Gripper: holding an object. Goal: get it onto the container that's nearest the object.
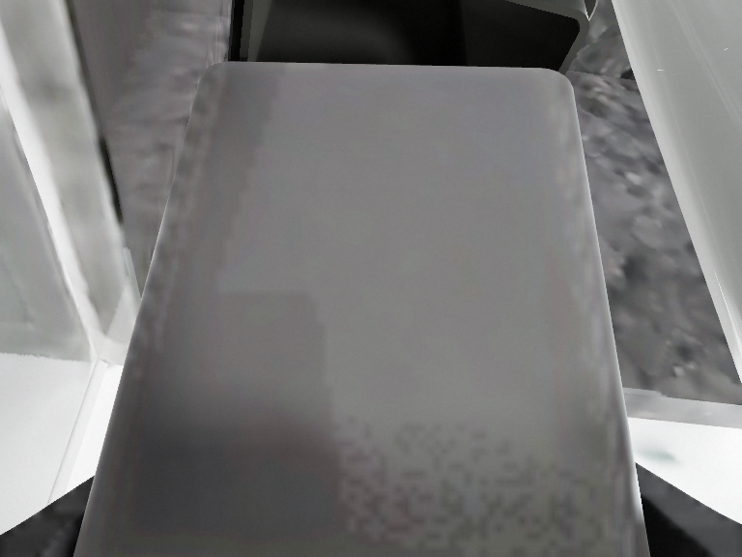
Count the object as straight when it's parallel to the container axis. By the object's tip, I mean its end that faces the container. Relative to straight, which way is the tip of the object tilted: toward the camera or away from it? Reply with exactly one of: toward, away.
toward

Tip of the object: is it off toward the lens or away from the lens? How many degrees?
Toward the lens, 8°

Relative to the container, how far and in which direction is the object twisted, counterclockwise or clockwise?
It's twisted 14° counterclockwise.

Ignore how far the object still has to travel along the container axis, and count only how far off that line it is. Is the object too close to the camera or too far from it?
Too far

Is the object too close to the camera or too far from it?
Too far
